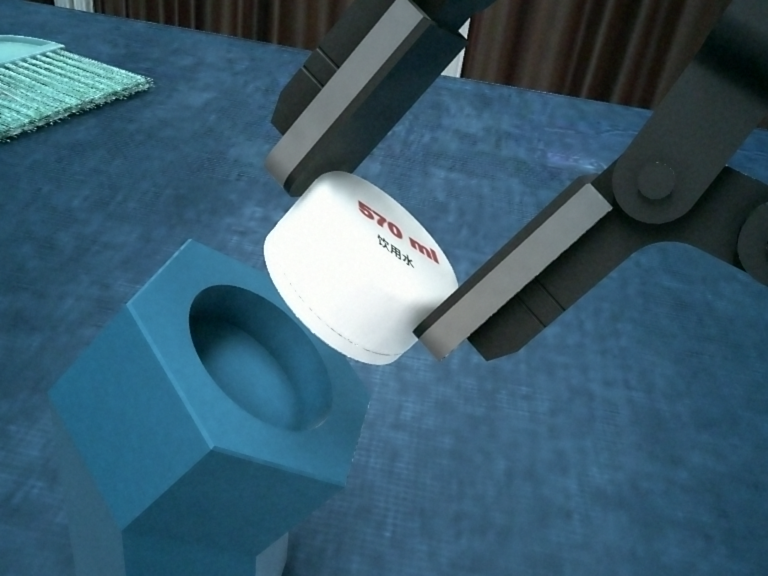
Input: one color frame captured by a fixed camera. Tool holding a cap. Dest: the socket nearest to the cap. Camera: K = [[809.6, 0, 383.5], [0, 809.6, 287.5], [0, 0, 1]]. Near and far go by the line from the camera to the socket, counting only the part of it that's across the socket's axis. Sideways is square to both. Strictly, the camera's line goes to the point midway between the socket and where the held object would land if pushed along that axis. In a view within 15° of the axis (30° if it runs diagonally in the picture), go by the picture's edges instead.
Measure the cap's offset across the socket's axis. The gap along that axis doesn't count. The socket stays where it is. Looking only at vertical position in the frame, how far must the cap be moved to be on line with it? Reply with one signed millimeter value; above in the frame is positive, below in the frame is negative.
+0.8 mm
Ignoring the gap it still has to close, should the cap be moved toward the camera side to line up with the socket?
No
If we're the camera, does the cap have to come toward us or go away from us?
away from us
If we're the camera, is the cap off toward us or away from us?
toward us
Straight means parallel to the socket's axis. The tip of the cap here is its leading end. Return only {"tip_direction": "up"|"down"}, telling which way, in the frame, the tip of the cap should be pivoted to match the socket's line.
{"tip_direction": "up"}
